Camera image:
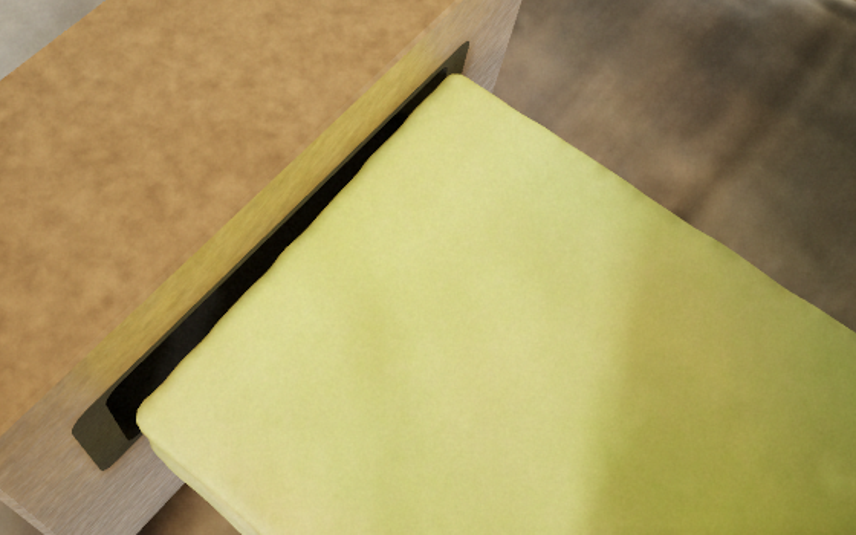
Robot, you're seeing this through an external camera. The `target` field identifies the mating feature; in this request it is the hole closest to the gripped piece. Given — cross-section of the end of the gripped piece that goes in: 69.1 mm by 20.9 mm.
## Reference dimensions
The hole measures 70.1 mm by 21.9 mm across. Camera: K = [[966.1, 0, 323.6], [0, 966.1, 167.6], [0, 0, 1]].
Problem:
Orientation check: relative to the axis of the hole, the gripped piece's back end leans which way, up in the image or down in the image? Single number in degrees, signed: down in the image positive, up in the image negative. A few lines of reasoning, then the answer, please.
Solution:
Leading end at [304, 250]
50 mm back along its center line: [597, 476]
If it were straight, that would be at [591, 486]
The difference has a component of 11.9 px up in the image
At about 7.71 px/mm, that's 11.9 / 7.71 = 1.5 mm
Its back end leans asin(1.5 / 50) = 2° that way, so its leading end points down in the image
So: -2
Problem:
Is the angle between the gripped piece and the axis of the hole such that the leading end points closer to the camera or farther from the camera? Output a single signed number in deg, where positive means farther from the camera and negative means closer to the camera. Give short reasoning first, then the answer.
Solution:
If it were straight, the gripped piece would be seen about 74° from end-on
It's seen about 75° from end-on
Its back end leans 75 - 74 = 1° farther from the camera, so its leading end points closer to the camera
So: -1
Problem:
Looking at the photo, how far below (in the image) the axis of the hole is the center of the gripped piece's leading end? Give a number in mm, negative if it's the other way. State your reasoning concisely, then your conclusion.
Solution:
Leading end at [304, 250], hole at [293, 247]
Gap along the axis ≈ 2.0 mm
Pushed straight in, it lands at [294, 242]
Its miss has a component of 4.4 px up in the image
Scale that way ≈ 6.83 px/mm
Offset = 4.4 / 6.83 = 0.6 mm
So: -0.6
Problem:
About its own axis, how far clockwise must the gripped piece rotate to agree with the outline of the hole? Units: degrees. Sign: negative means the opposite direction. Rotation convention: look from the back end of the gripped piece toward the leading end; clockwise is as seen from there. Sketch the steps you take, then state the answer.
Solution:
Across its leading end, its midline runs from [138, 432] to [442, 100]
Matched to the hole, that would run from [137, 430] to [441, 102]
So it's rolled about 1° counterclockwise
So: 1
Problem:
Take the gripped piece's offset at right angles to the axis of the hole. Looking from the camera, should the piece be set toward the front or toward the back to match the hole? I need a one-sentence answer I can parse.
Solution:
It should be set toward the back.
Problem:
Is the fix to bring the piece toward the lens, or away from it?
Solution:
Away from the lens, 1.5 mm.
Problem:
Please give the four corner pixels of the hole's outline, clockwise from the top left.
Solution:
[103, 399], [449, 61], [431, 137], [128, 444]
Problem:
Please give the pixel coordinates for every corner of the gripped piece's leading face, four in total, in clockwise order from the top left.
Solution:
[451, 62], [433, 133], [148, 449], [126, 411]
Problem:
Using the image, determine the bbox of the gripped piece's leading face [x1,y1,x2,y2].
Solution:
[126, 62, 451, 449]
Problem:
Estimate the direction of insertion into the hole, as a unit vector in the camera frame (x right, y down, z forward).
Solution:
[-0.75, -0.58, 0.31]
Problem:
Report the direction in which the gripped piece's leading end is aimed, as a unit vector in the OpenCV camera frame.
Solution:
[-0.77, -0.57, 0.29]
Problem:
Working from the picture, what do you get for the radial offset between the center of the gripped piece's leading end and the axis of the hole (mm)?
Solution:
1.6
